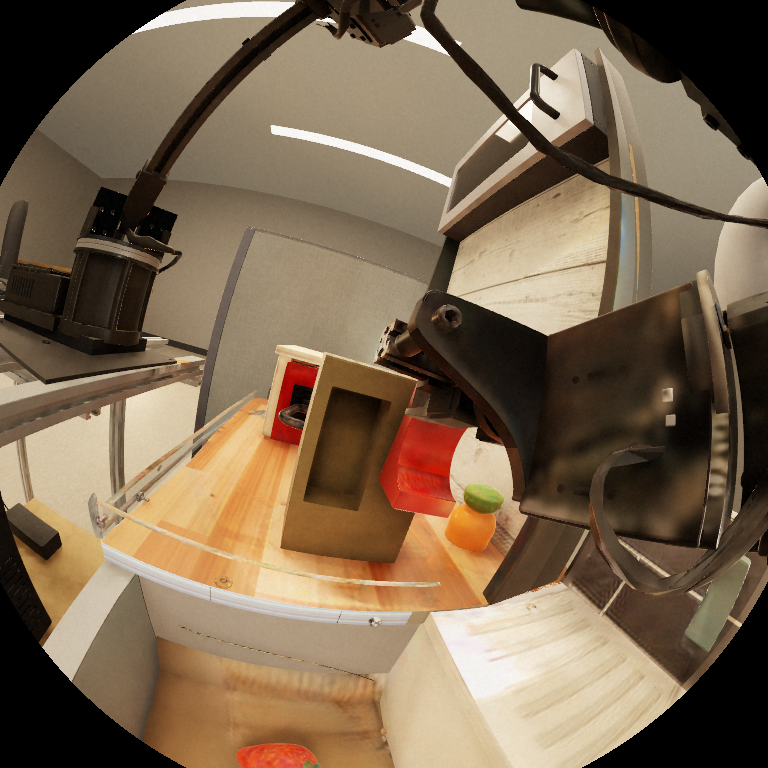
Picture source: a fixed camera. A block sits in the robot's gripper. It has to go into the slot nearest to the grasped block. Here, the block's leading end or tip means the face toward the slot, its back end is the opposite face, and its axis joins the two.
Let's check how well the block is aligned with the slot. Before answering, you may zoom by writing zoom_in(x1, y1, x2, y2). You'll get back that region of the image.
zoom_in(210, 120, 630, 540)
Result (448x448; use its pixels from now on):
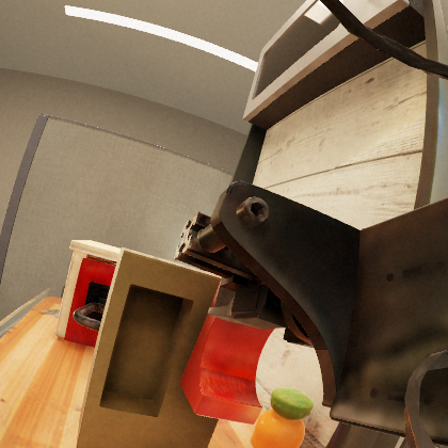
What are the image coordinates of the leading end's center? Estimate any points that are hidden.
(229,334)
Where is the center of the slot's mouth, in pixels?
(144,356)
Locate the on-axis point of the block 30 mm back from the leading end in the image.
(255,357)
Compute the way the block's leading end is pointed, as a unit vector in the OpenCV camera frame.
[-0.22, -0.15, 0.96]
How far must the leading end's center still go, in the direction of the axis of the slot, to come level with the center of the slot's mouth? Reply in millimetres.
1.1 mm
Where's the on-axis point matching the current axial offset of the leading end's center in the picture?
(144,357)
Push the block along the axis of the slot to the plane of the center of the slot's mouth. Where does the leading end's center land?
(228,333)
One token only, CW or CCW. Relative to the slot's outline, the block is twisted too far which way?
CW
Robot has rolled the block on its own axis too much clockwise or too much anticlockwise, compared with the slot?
clockwise
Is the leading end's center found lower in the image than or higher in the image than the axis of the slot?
Higher
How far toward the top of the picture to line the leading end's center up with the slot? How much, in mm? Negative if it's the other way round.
-8.0
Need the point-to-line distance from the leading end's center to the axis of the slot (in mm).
40.9 mm
